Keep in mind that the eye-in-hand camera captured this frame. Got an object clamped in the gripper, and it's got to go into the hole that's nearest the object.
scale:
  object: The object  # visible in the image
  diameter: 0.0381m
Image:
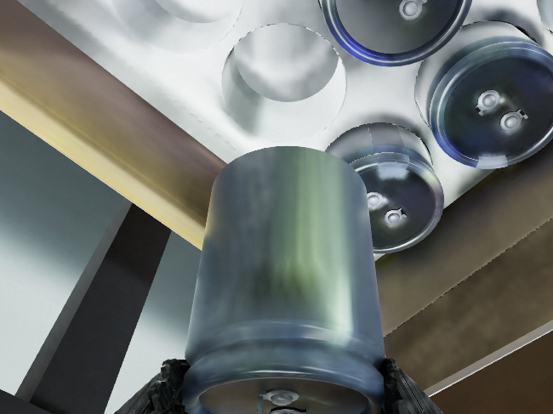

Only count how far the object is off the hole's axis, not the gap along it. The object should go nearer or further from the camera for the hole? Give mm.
Nearer, 11 mm.

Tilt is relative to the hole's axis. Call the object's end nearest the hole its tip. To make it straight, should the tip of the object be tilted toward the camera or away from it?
The tip should be tilted 16.3° away from the camera.

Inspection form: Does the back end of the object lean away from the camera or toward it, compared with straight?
The back end leans 16.3° away from the camera.

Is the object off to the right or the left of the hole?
It's off to the right.

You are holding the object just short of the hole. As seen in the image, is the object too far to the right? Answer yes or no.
Yes

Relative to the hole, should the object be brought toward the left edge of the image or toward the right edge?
It should be brought toward the left edge.
